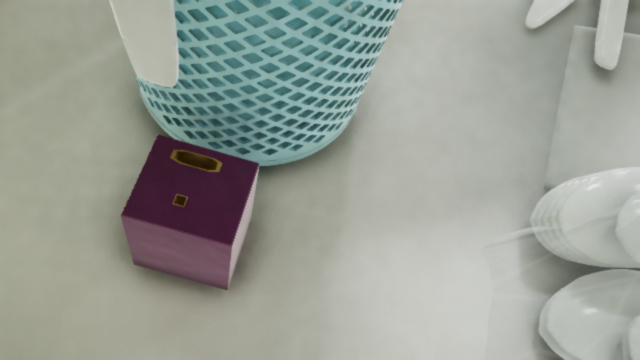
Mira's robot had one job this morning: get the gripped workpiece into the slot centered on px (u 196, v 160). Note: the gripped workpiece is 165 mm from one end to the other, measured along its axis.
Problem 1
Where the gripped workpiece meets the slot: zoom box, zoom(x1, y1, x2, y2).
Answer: zoom(40, 0, 300, 260)
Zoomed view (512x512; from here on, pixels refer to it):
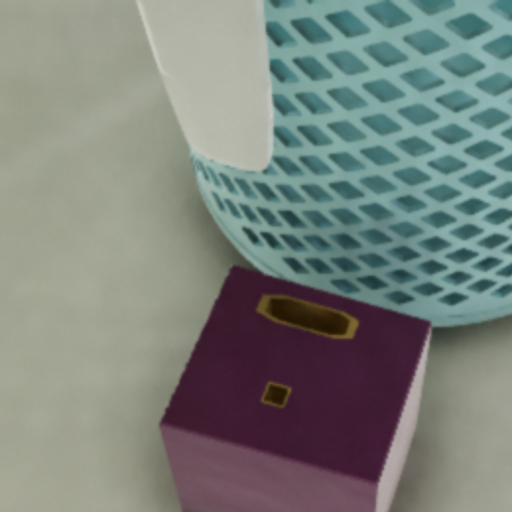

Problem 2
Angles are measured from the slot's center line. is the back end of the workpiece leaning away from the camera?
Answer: no

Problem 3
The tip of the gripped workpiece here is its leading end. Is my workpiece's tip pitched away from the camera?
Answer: Yes.

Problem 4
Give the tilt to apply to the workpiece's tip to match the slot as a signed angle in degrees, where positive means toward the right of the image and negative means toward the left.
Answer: -3°

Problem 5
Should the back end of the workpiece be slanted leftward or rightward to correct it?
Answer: It should be slanted rightward.

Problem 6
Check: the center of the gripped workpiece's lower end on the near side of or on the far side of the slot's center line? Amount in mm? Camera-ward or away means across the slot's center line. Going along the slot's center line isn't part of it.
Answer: Far side, 2 mm

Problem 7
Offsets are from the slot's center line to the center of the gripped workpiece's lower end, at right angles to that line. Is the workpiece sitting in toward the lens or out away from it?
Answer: out

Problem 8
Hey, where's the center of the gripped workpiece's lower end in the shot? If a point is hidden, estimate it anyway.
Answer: [233, 159]

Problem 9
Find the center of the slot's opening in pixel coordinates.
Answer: [307, 316]

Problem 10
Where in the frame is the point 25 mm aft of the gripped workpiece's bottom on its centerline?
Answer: [202, 30]

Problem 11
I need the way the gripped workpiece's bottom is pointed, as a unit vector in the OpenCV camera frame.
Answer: [-0.14, 0.33, 0.93]

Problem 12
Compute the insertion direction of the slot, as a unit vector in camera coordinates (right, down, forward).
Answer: [-0.17, 0.49, 0.85]

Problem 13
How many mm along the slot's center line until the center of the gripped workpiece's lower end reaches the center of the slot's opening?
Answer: 33 mm

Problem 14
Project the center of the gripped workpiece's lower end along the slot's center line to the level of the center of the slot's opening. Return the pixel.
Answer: [248, 309]
